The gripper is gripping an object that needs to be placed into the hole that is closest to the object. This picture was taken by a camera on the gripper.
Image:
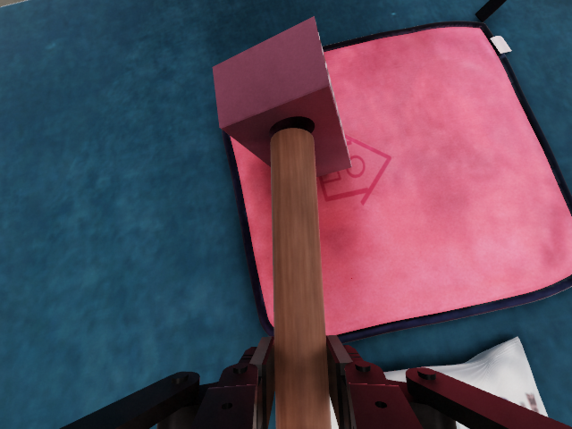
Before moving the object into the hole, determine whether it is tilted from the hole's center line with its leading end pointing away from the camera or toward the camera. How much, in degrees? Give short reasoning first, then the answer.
If it were straight, the object would be seen about 61° from end-on
It's seen about 60° from end-on
Its back end leans 61 - 60 = 1° toward the camera, so its leading end points away from the camera
Final answer: away, 1°
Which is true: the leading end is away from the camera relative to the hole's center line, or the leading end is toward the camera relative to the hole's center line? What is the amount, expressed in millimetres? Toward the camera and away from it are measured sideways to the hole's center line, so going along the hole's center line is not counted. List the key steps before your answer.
Leading end at [291, 138], hole at [291, 130]
Gap along the axis ≈ 2.3 mm
Pushed straight in, it lands at [291, 134]
Its miss has a component of 3.3 px away from the camera
Scale that way ≈ 0.93 px/mm
Offset = 3.3 / 0.93 = 3.5 mm
Final answer: away, 3.5 mm
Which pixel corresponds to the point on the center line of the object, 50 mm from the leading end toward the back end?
[295, 224]
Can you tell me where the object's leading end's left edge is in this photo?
[271, 139]
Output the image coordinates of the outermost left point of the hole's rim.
[269, 135]
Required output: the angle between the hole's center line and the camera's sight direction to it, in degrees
60°
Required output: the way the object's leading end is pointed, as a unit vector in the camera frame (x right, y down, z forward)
[-0.03, -0.98, 0.20]
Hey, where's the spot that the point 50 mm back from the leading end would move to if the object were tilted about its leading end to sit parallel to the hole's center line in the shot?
[307, 223]
